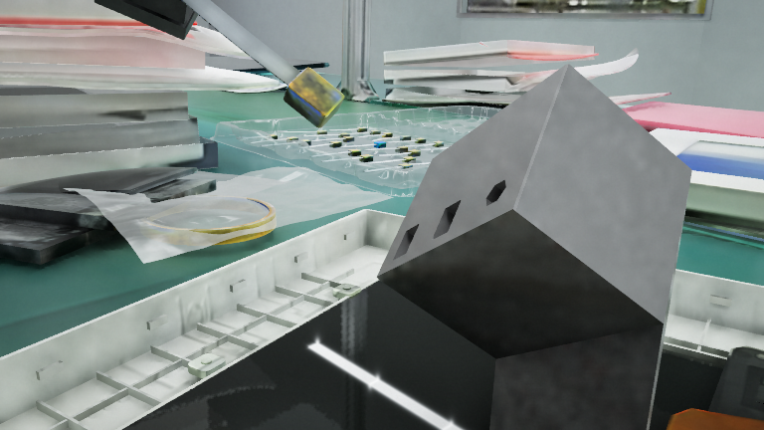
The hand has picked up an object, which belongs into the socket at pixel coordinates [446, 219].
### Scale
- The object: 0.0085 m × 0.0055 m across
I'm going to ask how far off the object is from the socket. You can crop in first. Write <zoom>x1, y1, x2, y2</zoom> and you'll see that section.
<zoom>160, 0, 520, 360</zoom>
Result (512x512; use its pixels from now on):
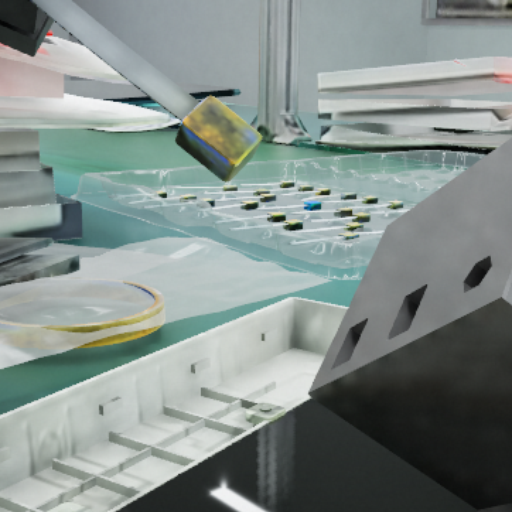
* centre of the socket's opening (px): [407, 312]
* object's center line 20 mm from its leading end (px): [151, 84]
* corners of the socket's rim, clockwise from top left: [405, 296], [428, 283], [408, 329], [385, 341]
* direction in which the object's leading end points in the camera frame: [0.78, 0.63, 0.02]
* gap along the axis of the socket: 36 mm
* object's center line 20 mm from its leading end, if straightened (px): [144, 85]
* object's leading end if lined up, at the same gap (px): [234, 186]
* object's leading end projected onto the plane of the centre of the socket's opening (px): [410, 282]
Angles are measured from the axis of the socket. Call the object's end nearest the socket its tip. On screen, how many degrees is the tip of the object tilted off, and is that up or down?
3°, down
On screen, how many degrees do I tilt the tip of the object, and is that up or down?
3°, up
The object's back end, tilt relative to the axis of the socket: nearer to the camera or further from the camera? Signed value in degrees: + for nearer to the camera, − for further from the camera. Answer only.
-14
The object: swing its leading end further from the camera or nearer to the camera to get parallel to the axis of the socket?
further
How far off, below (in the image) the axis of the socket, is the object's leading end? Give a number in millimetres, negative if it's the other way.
-4
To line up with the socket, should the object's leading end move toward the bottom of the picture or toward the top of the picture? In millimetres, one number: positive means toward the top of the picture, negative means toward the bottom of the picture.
-4
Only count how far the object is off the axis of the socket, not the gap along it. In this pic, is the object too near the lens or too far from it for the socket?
Too far
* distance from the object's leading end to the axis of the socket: 9 mm
